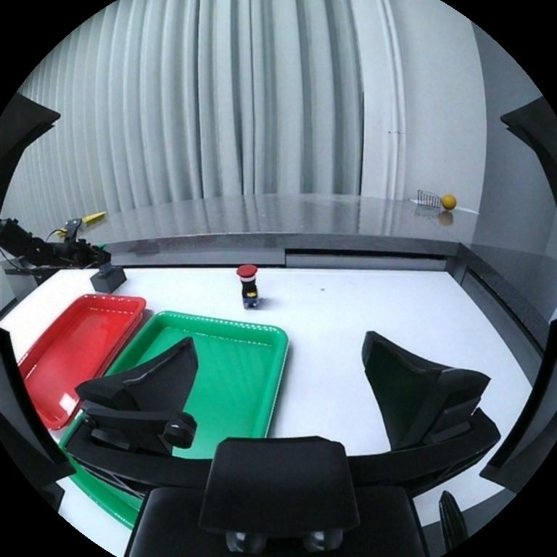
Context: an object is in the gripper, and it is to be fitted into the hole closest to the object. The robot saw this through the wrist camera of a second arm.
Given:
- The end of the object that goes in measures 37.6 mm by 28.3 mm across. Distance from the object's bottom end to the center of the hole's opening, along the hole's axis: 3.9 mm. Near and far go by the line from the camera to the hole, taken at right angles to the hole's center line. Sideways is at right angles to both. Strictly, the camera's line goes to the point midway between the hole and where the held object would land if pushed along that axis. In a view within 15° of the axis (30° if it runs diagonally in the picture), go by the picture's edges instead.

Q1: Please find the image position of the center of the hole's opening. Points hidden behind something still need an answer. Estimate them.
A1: [107, 270]
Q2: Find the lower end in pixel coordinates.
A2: [105, 271]
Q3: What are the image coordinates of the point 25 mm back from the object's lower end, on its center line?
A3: [103, 262]
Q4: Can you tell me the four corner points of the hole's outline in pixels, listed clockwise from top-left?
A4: [99, 274], [108, 267], [114, 267], [105, 274]
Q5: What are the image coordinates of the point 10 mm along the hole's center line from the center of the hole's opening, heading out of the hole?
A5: [106, 267]
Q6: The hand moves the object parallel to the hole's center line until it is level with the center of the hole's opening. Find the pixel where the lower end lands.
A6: [106, 272]
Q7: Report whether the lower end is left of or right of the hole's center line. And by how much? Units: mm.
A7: Can't tell exactly from this view: somewhere between 13.0 mm left and 0.0 mm. I'd look again from closer, or from another side.
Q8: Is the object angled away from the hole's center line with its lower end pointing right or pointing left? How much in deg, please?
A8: 6 degrees left
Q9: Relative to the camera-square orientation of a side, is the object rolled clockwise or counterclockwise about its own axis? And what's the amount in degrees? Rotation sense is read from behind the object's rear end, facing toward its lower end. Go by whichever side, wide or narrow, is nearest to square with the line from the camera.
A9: Can't tell exactly from this view: probably between 16 degrees counterclockwise and 53 degrees counterclockwise. A closer look or another angle would help.
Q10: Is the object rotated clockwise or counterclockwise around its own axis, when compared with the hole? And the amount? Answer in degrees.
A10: Hard to tell from this view: somewhere between 25 degrees clockwise and 12 degrees counterclockwise. I'd look again from closer, or from another side.
